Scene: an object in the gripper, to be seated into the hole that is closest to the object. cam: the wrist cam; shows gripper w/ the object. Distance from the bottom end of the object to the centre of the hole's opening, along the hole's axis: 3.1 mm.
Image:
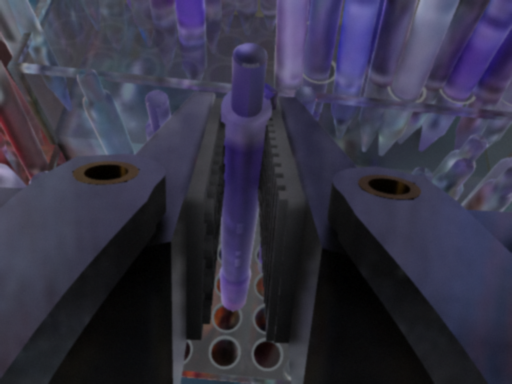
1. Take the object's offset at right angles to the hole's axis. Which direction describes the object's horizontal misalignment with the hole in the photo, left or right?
Right
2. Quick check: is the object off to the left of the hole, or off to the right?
It's off to the right.
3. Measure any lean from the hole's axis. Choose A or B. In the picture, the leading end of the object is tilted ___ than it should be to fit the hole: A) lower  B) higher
A
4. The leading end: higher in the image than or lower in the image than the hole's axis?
higher
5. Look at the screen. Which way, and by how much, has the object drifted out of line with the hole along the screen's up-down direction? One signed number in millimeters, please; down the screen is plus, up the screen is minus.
-2.3 mm
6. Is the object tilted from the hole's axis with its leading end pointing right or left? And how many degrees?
0 degrees
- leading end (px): (232, 309)
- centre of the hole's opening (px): (226, 316)
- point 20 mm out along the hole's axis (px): (227, 304)
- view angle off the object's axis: 17 degrees
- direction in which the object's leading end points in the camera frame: [-0.06, 0.52, 0.85]
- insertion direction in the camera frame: [-0.06, 0.48, 0.87]
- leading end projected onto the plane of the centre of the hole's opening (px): (232, 311)
